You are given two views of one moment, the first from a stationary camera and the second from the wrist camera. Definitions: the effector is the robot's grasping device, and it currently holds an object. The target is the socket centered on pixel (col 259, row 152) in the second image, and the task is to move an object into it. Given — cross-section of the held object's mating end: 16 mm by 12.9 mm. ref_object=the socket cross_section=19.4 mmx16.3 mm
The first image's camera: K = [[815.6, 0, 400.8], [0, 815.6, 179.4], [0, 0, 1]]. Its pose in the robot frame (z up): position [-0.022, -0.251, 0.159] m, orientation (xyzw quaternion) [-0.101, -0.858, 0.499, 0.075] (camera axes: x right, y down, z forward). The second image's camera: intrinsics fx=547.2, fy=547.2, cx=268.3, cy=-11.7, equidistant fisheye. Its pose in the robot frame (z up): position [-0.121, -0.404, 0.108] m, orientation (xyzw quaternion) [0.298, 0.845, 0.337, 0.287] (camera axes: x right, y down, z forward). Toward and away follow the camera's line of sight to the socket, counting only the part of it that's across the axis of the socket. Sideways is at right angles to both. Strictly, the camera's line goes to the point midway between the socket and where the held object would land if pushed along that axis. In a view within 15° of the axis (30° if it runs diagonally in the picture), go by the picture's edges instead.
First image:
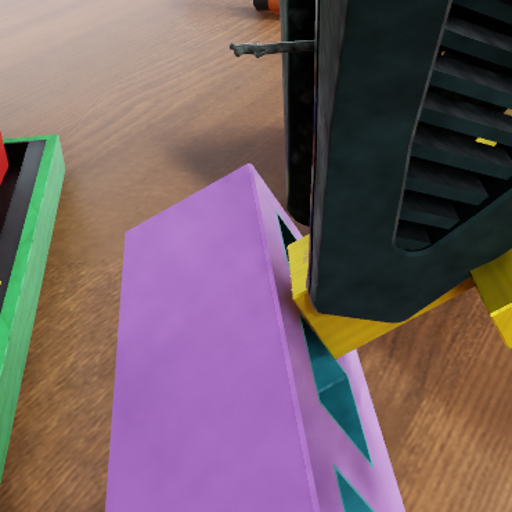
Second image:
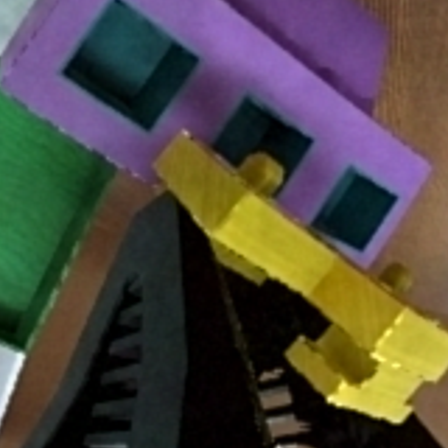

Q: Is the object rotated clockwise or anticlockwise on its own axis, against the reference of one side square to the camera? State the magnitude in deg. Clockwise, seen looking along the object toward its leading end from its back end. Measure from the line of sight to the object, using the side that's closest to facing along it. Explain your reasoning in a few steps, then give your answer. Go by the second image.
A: Across its leading end, its midline runs from [183, 214] to [227, 162]
Square to the camera, that would run from [180, 211] to [230, 165]
So it's rolled about 8° anticlockwise
Answer: 8° anticlockwise

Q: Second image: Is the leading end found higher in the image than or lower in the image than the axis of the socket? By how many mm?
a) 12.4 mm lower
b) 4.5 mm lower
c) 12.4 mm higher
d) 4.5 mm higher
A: a

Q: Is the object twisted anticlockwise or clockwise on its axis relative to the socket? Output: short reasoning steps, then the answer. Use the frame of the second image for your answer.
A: Across its leading end, its midline runs from [183, 214] to [227, 162]
Matched to the socket, that would run from [186, 215] to [224, 160]
So it's rolled about 7° clockwise
Answer: Clockwise

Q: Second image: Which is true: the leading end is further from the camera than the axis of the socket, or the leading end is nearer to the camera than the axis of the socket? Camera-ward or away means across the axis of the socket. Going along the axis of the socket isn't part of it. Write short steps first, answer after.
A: The second image: leading end at [205, 188], socket at [259, 152]
The first image: leading end at [309, 301], socket at [335, 387]
Let g be the gap along the axis, d the offset away from the second image's camera, and s the offset downward in the second image
s ≈ 12.4 mm
In the second image it looks -4.0 mm out along the axis: 0.55 g + 0.83 d - 0.09 s = -4.0
In the first image it looks 2.5 mm out along the axis: 0.98 g - 0.17 d - 0.12 s = 2.5
Solving: g = 3.1 mm, d = -5.5 mm
Answer: Nearer

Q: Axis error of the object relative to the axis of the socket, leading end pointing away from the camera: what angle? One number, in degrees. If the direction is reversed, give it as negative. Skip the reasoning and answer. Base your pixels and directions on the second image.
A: -1

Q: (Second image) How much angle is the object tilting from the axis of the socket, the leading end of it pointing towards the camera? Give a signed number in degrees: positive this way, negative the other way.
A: 1
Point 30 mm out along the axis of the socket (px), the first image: [504, 293]
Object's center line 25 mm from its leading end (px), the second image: [269, 251]
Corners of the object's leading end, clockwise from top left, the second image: [198, 138], [254, 184], [212, 233], [152, 192]
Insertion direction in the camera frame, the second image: [-0.45, -0.07, 0.89]
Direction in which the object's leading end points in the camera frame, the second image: [-0.47, -0.08, 0.88]
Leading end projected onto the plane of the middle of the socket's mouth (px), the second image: [199, 182]
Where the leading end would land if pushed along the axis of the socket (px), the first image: [292, 310]

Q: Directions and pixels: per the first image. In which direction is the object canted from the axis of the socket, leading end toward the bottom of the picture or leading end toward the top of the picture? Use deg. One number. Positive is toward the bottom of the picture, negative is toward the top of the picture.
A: -1

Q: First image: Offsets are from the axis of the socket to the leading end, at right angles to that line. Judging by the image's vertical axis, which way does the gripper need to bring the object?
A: Down

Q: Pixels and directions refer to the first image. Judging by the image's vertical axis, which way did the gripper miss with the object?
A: Up
